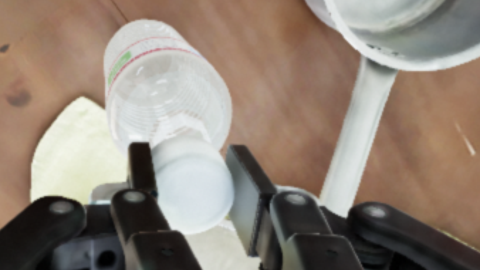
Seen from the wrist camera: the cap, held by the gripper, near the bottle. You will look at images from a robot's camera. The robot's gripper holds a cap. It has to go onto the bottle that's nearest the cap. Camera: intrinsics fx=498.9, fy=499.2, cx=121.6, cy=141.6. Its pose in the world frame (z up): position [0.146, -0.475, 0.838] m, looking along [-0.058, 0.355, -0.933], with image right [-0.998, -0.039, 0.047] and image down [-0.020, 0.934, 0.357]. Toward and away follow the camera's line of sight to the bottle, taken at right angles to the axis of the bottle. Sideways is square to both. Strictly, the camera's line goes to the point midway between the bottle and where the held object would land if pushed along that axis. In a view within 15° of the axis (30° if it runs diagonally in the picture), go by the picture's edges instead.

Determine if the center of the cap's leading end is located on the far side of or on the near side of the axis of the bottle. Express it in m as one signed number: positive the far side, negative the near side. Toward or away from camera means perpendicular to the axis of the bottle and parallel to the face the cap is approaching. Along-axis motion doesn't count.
-0.008
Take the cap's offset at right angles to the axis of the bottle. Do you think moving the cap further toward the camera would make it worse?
Yes
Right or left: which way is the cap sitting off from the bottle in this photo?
left
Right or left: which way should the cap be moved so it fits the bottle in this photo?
right
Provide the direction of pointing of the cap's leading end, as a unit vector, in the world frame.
[0.00, 0.00, -1.00]
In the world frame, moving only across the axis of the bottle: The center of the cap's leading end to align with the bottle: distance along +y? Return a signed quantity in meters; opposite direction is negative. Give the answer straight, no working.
0.005
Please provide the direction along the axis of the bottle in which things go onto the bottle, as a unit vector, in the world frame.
[0.00, 0.00, -1.00]
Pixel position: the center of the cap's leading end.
(182, 174)
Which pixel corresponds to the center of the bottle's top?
(184, 149)
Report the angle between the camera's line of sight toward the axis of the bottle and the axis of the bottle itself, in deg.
24
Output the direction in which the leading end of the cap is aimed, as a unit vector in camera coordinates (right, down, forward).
[-0.04, -0.36, 0.93]
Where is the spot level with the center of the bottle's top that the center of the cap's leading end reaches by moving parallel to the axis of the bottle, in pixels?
(168, 138)
